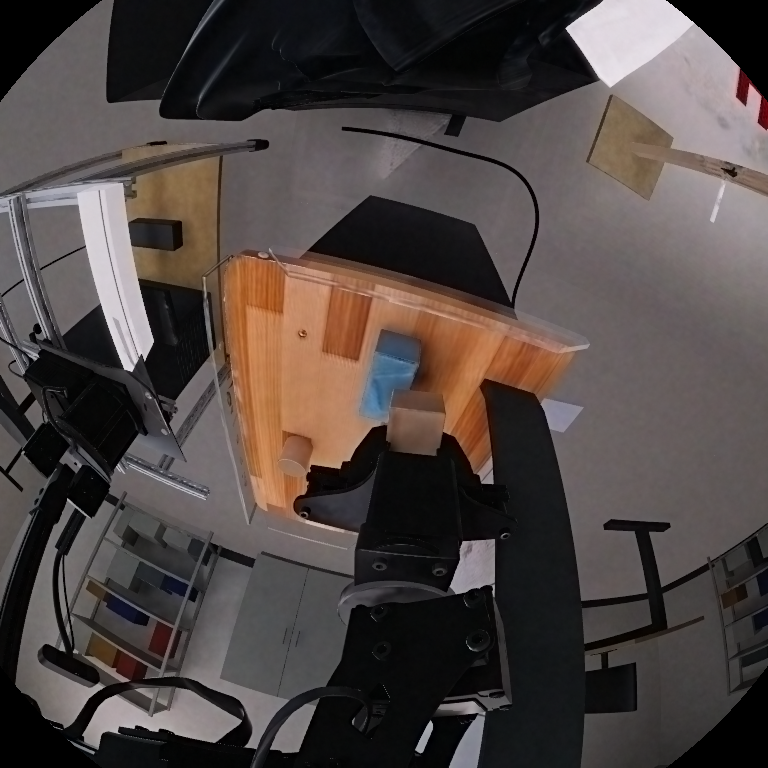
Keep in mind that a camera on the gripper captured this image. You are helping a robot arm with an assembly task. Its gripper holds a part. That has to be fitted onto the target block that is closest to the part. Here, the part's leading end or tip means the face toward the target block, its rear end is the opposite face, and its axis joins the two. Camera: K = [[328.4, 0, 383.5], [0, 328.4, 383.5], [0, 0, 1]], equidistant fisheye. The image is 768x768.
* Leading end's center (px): (412, 436)
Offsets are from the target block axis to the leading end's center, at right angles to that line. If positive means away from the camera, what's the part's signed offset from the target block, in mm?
+7.5 mm
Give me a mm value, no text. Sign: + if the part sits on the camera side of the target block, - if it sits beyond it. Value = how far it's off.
-7.5
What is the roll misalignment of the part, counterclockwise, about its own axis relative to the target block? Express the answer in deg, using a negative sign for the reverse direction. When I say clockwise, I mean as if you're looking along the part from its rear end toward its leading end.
11
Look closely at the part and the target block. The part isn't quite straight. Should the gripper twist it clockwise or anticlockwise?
clockwise
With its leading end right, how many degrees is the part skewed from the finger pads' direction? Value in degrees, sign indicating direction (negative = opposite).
0
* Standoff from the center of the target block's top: 27.8 mm
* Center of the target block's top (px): (385, 392)
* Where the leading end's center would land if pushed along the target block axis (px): (415, 404)
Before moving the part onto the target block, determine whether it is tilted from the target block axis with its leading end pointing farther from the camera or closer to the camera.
Farther
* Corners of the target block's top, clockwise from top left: (374, 351), (420, 363), (395, 426), (356, 416)
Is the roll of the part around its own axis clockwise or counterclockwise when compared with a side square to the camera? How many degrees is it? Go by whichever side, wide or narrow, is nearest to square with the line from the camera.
4° clockwise
